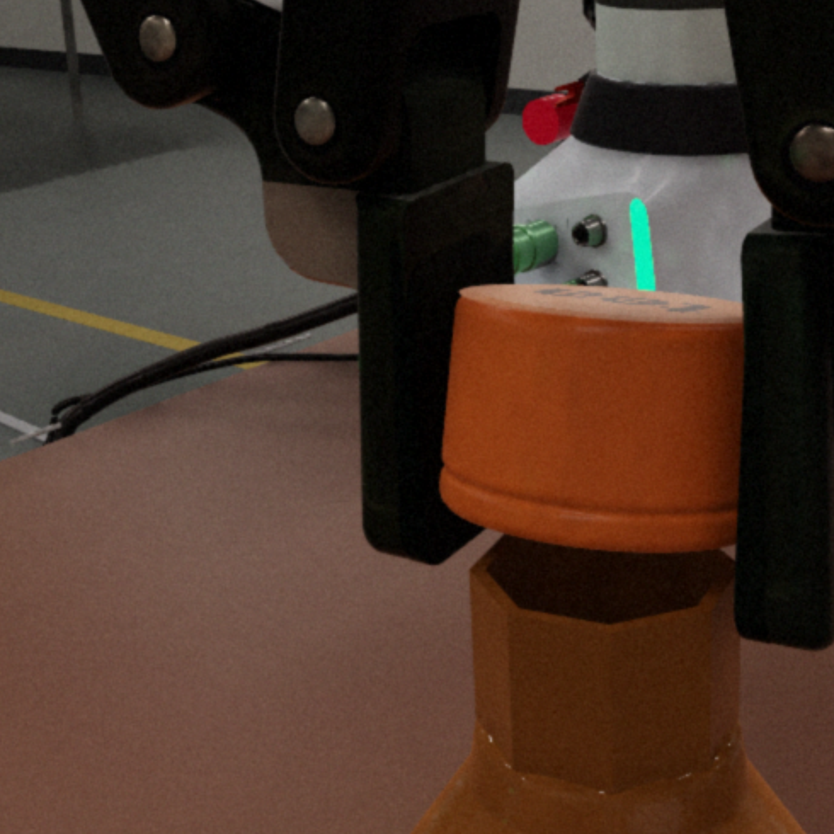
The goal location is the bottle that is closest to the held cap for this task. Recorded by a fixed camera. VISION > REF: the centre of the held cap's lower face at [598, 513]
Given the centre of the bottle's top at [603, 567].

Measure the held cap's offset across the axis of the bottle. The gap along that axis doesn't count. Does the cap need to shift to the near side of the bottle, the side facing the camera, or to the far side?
near
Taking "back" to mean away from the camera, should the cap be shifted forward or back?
forward
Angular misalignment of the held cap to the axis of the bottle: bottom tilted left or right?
Left
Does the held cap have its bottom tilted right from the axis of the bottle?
No
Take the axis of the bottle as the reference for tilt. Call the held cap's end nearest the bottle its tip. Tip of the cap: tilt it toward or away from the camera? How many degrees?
Away, 11°
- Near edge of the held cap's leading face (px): [602, 554]
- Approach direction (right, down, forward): [0.07, 0.94, 0.32]
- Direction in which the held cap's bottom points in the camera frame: [-0.06, 0.99, 0.15]
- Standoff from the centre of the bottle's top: 4.5 mm
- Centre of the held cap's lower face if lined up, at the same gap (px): [602, 524]
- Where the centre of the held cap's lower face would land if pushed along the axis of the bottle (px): [599, 555]
